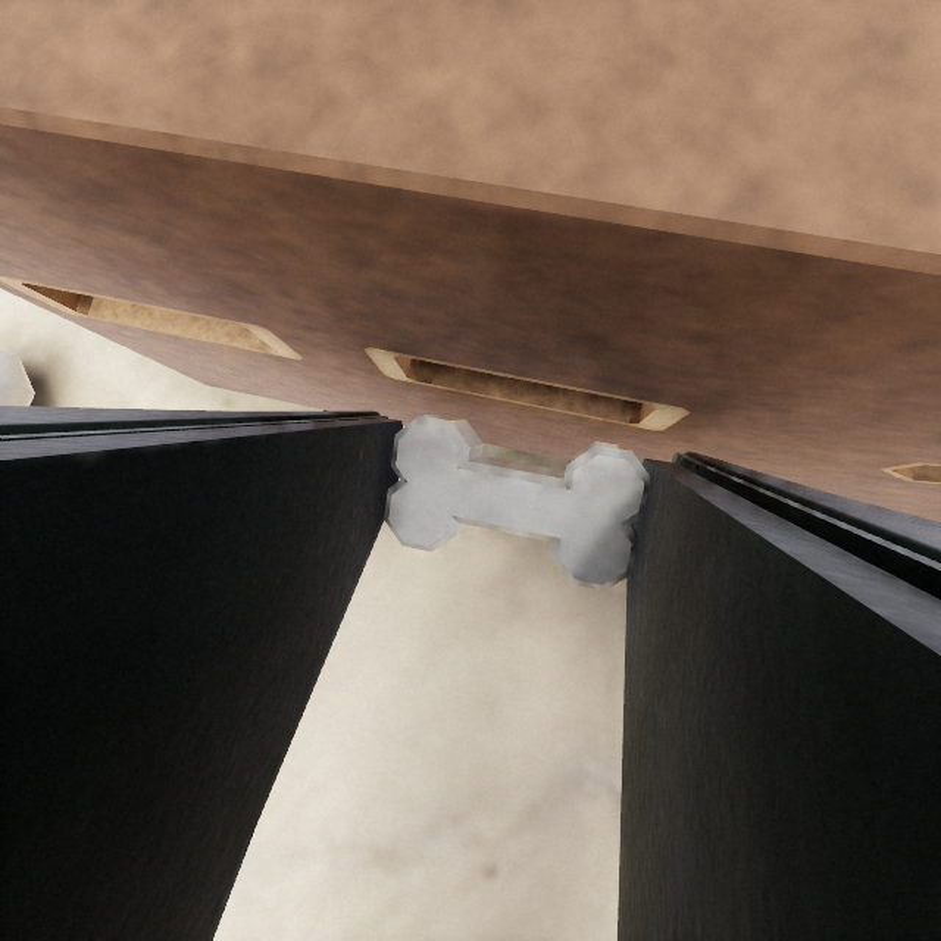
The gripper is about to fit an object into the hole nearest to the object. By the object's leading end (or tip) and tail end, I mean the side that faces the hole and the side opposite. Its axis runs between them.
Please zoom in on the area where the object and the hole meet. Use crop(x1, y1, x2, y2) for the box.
crop(340, 150, 900, 710)
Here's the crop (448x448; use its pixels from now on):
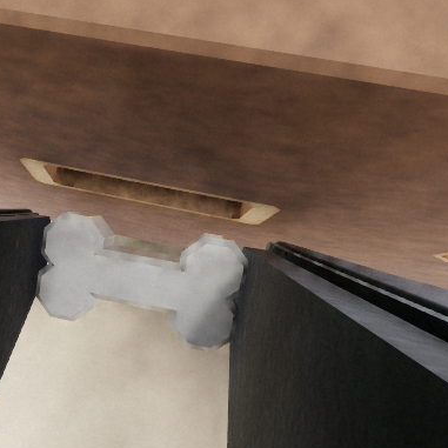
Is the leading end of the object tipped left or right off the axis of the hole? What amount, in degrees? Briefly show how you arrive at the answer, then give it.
Leading end at x=148, y=224
10 mm back along its center line: x=138, y=285
If it were straight, that would be at x=135, y=285
The difference has a component of 3.0 px right
At about 6.22 px/mm, that's 3.0 / 6.22 = 0.5 mm
Its tail end leans asin(0.5 / 10) = 3° that way, so its leading end points left
Answer: Left, 3 deg
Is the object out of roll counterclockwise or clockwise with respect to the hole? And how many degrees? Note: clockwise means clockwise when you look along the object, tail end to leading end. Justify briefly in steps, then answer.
Across its leading end, its midline runs from x=63, y=210 to x=242, y=240
Matched to the hole, that would run from x=60, y=210 to x=240, y=239
So it's rolled about 6° counterclockwise
Answer: Counterclockwise, 6 deg
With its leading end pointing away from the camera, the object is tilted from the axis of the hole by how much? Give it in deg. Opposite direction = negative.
-14
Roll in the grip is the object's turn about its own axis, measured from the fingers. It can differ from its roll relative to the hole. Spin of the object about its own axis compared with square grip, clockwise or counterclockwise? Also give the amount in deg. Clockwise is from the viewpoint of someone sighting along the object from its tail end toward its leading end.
Counterclockwise, 2 deg
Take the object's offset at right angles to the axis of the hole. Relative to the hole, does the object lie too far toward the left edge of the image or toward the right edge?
It lies too far toward the right edge.
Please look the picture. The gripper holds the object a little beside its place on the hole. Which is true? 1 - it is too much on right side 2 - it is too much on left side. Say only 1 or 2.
1
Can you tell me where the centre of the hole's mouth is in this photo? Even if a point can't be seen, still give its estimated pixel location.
x=144, y=193
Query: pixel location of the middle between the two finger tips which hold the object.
x=136, y=310
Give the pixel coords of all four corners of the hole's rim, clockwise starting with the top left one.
x=41, y=163, x=255, y=205, x=237, y=220, x=55, y=183
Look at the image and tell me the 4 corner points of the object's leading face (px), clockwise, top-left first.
x=52, y=210, x=72, y=210, x=239, y=238, x=245, y=243
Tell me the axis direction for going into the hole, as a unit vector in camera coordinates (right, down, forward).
[0.22, -0.97, 0.09]
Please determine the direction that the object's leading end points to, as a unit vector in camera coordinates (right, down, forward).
[0.15, -0.98, -0.15]
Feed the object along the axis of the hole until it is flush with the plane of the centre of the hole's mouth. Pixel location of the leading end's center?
x=155, y=194
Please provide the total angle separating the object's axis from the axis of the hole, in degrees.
15 deg
